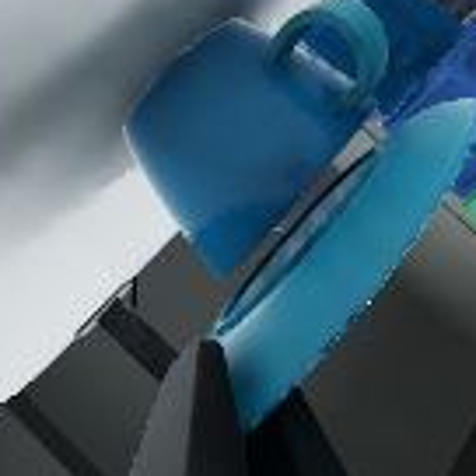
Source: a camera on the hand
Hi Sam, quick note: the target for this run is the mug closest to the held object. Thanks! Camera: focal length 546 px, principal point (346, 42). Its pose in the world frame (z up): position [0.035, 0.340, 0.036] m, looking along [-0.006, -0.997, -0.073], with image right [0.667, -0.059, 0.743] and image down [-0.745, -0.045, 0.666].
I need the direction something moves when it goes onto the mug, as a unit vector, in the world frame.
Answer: [0.00, 0.00, -1.00]
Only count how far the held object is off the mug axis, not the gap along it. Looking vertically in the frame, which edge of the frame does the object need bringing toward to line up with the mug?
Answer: The top edge
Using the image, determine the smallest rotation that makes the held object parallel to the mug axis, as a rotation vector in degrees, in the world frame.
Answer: [0, 1, 0]
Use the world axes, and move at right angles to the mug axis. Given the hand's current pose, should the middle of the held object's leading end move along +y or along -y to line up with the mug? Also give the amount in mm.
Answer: Hard to tell from this view: somewhere between 25.0 mm -y and 10.0 mm -y. A closer look or another angle would help.
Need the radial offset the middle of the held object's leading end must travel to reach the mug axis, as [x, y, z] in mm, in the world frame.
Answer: [4.1, -14.6, 0.0]
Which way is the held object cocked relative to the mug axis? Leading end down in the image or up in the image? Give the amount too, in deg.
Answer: Up, 1.3°
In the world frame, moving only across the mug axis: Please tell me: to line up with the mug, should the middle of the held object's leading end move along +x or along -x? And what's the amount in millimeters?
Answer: +x, 4.1 mm
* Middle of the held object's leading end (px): (299, 229)
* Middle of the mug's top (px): (303, 186)
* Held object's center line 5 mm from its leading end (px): (315, 245)
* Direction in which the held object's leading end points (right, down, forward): [-0.73, -0.68, 0.08]
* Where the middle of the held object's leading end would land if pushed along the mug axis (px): (282, 214)
